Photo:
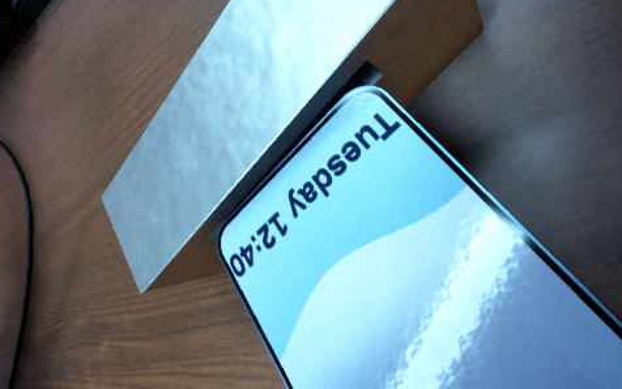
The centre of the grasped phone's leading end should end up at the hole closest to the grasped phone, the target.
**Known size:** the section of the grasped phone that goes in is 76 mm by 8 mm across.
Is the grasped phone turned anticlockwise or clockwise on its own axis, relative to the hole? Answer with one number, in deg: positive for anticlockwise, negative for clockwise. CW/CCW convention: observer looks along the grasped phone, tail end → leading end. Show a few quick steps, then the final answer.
Across its leading end, its midline runs from (223, 228) to (360, 88)
Matched to the hole, that would run from (229, 228) to (356, 84)
So it's rolled about 5° clockwise
So: -5
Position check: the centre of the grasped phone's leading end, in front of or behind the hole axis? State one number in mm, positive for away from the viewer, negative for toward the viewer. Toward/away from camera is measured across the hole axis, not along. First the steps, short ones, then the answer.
Leading end at (286, 164), hole at (287, 163)
Gap along the axis ≈ 0.7 mm
Pushed straight in, it lands at (284, 163)
Its miss has a component of 2.0 px toward the viewer
Scale that way ≈ 1.39 px/mm
Offset = 2.0 / 1.39 = 1.4 mm
So: -1.4
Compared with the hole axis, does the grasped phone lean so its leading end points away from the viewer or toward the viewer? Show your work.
If it were straight, the grasped phone would be seen about 63° from end-on
It's seen about 61° from end-on
Its tail end leans 63 - 61 = 2° toward the viewer, so its leading end points away from the viewer
So: Away
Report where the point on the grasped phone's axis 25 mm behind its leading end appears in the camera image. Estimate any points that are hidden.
(328, 224)
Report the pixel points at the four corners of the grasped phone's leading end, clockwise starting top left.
(355, 83), (365, 92), (231, 229), (215, 228)
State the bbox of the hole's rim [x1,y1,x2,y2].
[206, 59, 384, 239]
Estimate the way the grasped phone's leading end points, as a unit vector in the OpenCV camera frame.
[-0.53, -0.73, 0.43]
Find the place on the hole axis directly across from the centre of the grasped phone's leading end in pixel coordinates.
(288, 165)
